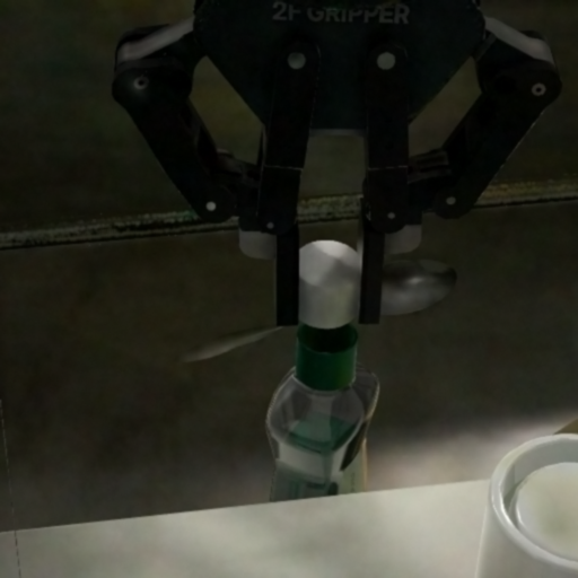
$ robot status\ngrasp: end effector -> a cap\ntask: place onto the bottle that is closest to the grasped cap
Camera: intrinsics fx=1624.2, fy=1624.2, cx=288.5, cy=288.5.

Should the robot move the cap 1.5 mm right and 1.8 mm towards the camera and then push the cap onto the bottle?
No. Swing the cap's rear end 6.3° away from the camera, pivoting on its lower end. Then make that move, and push it straight on.
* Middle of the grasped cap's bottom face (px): x=324, y=303
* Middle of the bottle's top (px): x=327, y=335
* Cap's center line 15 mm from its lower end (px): x=327, y=271
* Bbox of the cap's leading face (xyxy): [289, 278, 359, 329]
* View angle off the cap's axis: 43.6°
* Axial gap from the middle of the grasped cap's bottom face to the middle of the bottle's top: 12.2 mm
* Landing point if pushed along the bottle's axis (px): x=323, y=331
